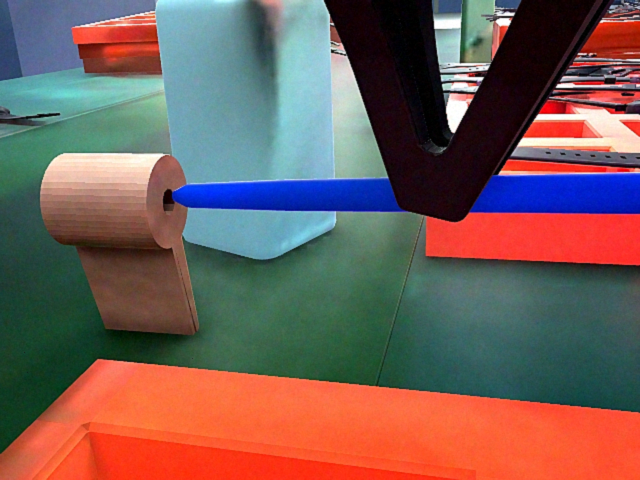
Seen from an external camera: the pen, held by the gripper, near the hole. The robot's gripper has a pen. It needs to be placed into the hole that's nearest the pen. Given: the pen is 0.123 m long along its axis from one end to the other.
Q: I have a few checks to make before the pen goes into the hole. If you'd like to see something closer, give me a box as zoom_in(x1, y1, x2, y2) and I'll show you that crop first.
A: zoom_in(130, 100, 290, 260)
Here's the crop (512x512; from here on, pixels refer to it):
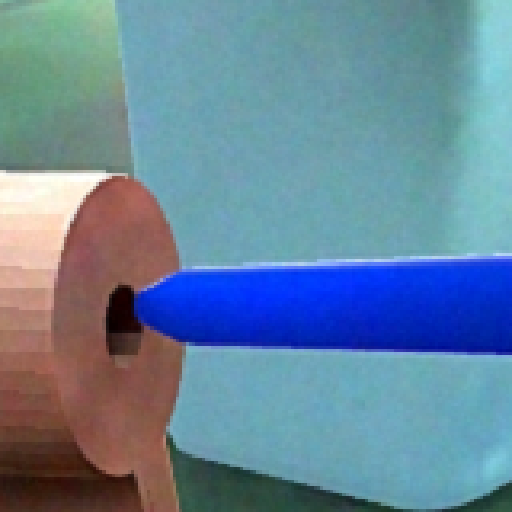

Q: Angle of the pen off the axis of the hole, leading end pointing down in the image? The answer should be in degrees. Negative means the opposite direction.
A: 1.1

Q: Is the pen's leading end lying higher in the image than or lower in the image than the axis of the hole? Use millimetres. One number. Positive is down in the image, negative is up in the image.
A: -1.7

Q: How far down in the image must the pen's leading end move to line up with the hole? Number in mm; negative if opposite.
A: 1.7

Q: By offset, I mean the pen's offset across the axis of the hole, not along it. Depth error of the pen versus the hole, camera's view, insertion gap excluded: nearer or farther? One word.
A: nearer

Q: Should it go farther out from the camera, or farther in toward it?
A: Farther out from the camera, 2.1 mm.

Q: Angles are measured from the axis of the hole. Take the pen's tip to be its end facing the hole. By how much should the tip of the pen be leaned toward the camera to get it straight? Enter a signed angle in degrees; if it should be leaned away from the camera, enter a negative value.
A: 18.1°
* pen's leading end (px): (146, 306)
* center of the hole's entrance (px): (123, 326)
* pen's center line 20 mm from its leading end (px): (329, 305)
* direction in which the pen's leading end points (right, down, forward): [-0.86, -0.03, 0.50]
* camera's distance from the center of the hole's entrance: 18.3 cm
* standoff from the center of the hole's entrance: 3.1 mm
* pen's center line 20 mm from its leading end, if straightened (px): (366, 312)
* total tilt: 18.1°
